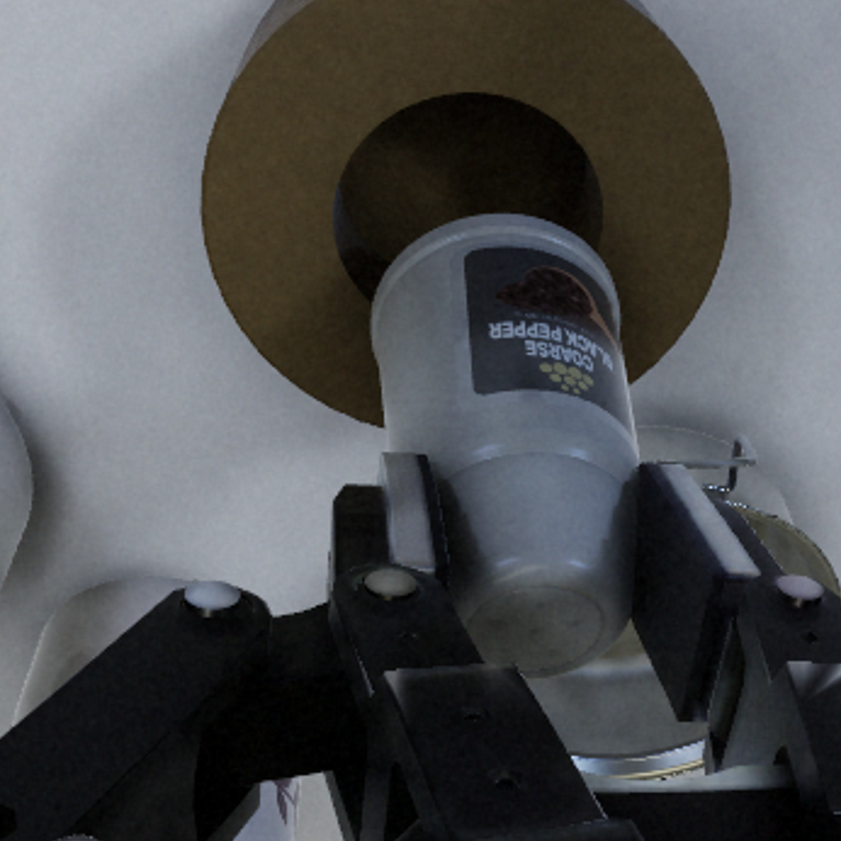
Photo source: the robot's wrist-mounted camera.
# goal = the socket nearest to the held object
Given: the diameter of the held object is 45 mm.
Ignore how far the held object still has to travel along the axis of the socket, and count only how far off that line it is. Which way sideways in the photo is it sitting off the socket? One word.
right

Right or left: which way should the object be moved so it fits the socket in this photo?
left

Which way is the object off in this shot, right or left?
It's off to the right.

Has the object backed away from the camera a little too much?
Yes

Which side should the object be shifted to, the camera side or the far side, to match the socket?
The camera side, 17 mm.

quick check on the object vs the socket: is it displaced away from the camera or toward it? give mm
away from the camera, 17 mm

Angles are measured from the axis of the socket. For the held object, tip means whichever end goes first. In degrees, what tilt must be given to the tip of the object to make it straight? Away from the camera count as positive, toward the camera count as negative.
+7°

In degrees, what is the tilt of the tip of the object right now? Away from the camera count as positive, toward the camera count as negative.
-7°

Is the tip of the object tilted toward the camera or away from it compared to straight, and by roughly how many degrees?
Toward the camera, 7°
